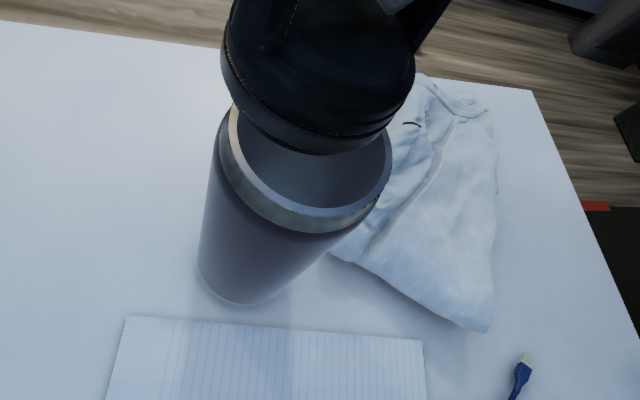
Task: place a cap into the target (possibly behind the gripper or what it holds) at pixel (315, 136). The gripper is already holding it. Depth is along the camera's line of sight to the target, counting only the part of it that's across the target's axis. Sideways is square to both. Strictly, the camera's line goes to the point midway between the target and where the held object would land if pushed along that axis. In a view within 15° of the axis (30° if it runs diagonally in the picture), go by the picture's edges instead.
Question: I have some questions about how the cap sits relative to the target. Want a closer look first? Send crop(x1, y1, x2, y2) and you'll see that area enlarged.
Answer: crop(130, 0, 450, 320)
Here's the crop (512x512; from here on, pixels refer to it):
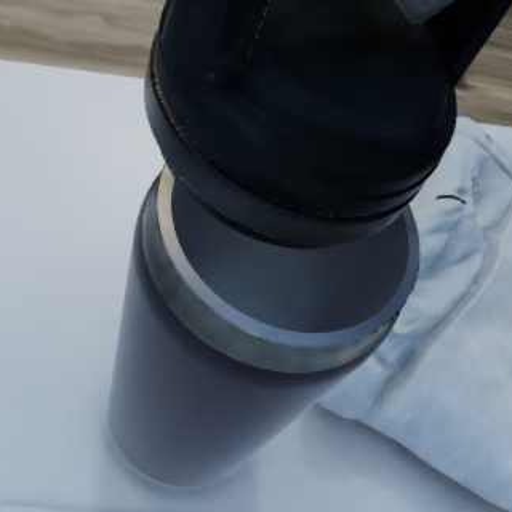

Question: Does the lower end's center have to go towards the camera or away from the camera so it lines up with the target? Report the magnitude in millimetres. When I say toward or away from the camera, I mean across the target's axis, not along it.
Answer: towards, 15.2 mm

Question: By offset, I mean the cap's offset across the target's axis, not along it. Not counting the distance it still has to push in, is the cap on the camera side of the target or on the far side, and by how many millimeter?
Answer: On the far side, 15.2 mm.

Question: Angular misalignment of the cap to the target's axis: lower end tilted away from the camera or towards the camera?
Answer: towards

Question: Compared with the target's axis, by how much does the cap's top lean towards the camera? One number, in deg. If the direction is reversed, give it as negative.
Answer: -3

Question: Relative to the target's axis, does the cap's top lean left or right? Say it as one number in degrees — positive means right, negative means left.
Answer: 2

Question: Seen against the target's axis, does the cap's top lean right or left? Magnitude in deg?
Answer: right, 2°
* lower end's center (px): [279, 142]
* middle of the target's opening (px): [297, 218]
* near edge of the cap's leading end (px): [233, 229]
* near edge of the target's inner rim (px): [250, 318]
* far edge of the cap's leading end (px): [316, 73]
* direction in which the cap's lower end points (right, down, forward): [-0.37, 0.42, 0.83]
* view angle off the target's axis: 38°
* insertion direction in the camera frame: [-0.32, 0.40, 0.86]
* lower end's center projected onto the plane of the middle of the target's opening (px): [272, 158]
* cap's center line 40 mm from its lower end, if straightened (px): [330, 26]
